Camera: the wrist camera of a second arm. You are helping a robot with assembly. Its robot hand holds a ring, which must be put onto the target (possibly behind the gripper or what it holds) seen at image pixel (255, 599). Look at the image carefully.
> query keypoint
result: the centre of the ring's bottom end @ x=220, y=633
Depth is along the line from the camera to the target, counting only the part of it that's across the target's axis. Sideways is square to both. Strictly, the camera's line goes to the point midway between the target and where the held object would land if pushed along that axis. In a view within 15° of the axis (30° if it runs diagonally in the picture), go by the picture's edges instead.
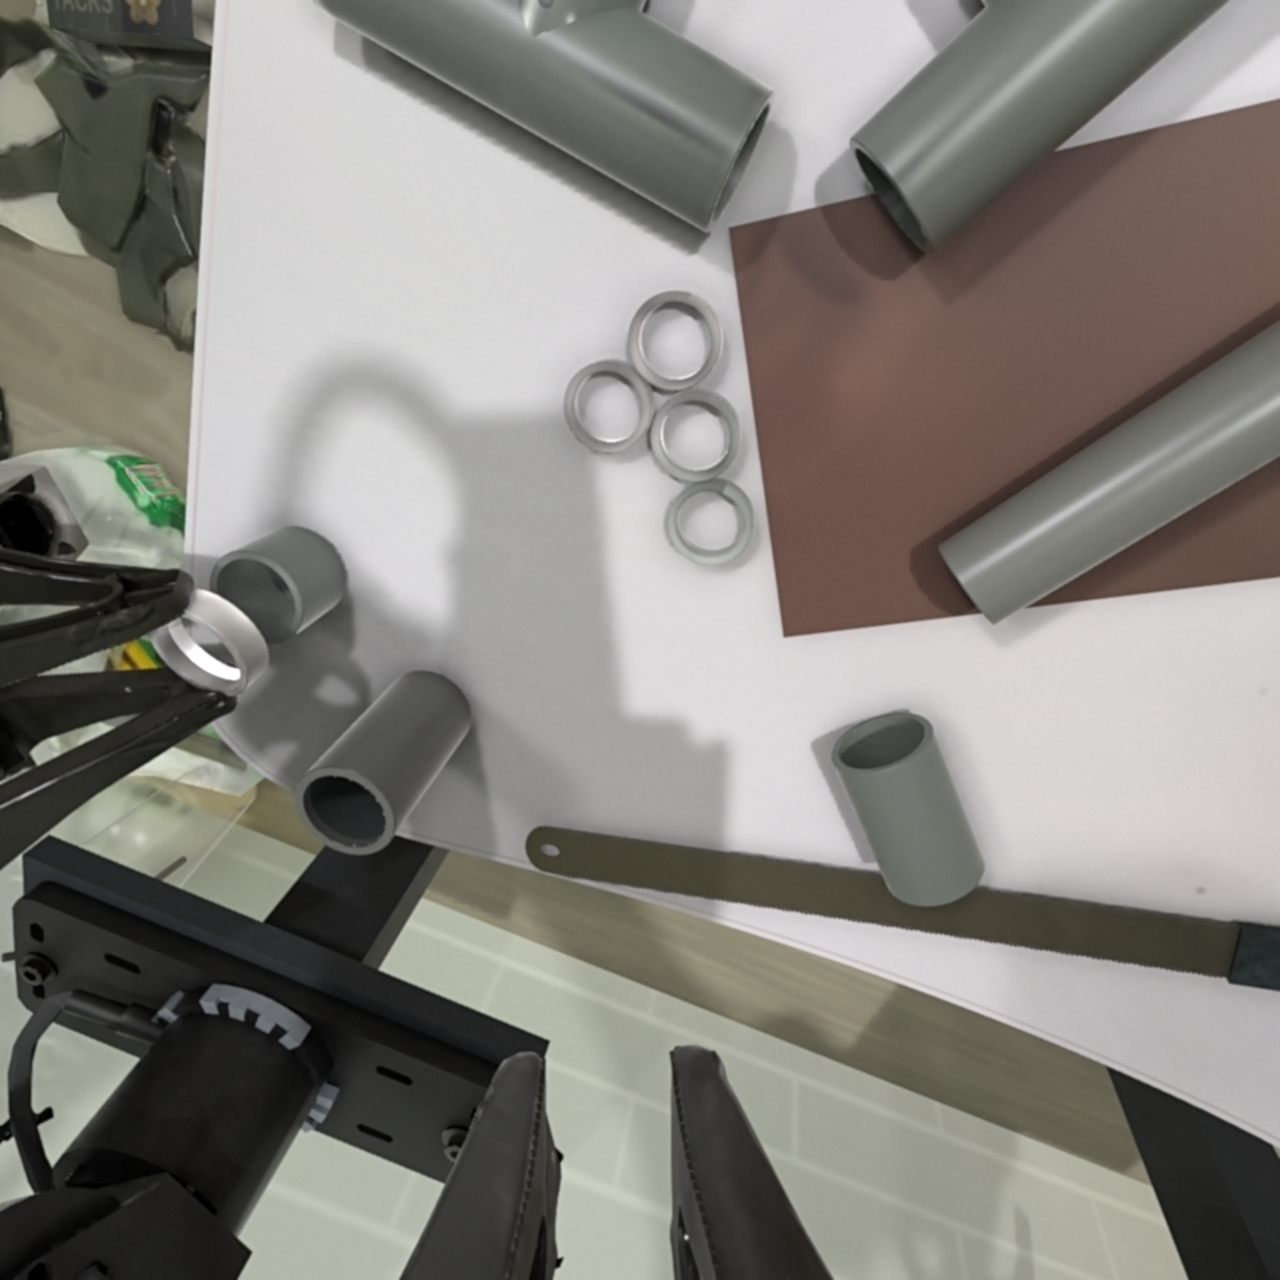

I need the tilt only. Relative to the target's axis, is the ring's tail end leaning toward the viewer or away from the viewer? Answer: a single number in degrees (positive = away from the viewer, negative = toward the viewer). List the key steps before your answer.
If it were straight, the ring would be seen about 45° from end-on
It's seen about 59° from end-on
Its tail end leans 59 - 45 = 14° away from the viewer, so its leading end points toward the viewer
Answer: 14
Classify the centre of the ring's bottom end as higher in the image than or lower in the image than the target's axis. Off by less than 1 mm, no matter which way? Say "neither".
lower
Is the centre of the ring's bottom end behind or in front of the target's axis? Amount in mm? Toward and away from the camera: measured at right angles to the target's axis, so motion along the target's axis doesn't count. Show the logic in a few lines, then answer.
Leading end at x=220, y=633, target at x=255, y=599
Gap along the axis ≈ 17.4 mm
Pushed straight on, it lands at x=264, y=605
Its miss has a component of 3.3 px toward the viewer
Scale that way ≈ 3.08 px/mm
Offset = 3.3 / 3.08 = 1.1 mm
Answer: 1.1 mm in front
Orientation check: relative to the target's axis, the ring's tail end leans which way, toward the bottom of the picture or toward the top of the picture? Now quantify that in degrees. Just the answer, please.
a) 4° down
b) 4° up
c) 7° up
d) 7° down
d
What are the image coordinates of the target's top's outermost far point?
x=222, y=620
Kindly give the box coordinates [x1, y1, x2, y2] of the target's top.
[208, 550, 303, 645]
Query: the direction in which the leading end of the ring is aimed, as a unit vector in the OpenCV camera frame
[0.31, -0.61, 0.73]
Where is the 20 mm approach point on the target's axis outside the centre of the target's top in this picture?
x=203, y=631
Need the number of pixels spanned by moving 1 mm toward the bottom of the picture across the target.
4.1
